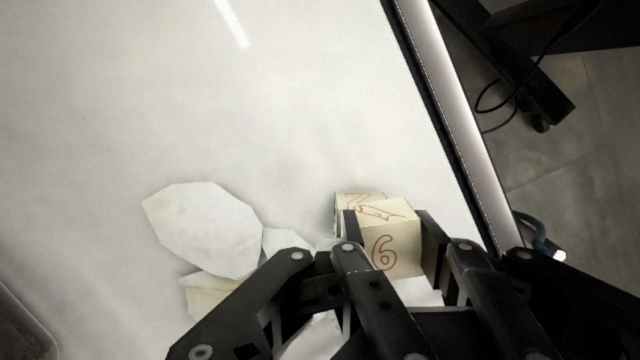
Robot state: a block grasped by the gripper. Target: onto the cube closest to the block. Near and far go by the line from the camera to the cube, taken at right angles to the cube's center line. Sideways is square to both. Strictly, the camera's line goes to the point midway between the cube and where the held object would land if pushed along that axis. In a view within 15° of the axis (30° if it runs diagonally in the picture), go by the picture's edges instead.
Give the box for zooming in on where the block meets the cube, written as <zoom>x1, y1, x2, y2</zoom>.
<zoom>320, 140, 470, 290</zoom>
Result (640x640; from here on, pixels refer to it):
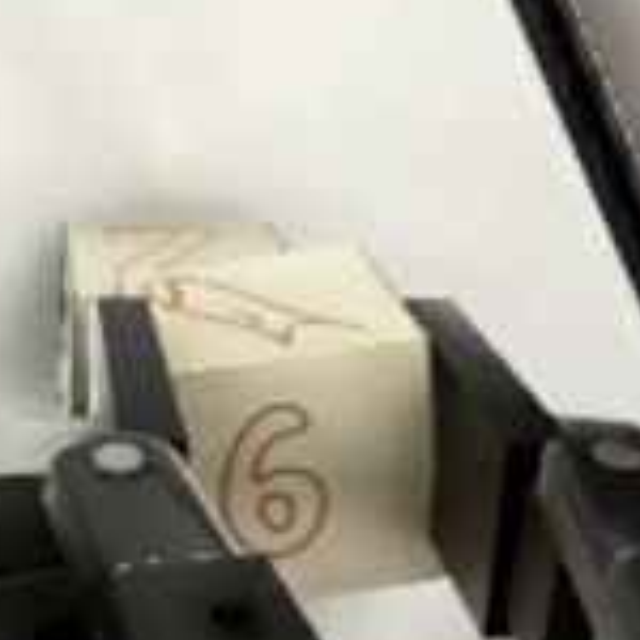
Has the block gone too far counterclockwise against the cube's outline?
Yes
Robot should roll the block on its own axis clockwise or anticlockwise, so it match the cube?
clockwise
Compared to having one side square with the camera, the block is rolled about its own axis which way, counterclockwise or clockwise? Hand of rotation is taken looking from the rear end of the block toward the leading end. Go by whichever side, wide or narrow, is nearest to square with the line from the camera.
clockwise
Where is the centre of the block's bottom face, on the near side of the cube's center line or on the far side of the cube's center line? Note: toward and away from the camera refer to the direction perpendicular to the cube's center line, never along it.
near side
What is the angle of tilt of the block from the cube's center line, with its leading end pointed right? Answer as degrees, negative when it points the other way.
0
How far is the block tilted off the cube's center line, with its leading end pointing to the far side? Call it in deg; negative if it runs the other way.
0
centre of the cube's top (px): (188, 399)
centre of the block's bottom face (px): (247, 367)
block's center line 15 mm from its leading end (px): (271, 420)
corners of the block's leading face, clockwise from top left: (114, 277), (357, 241), (376, 453), (144, 487)
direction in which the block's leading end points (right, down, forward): [-0.01, -0.28, 0.96]
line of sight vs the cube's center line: 27°
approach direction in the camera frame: [-0.01, -0.29, 0.96]
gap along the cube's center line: 1.7 mm
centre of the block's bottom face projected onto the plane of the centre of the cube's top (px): (245, 361)
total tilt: 0°
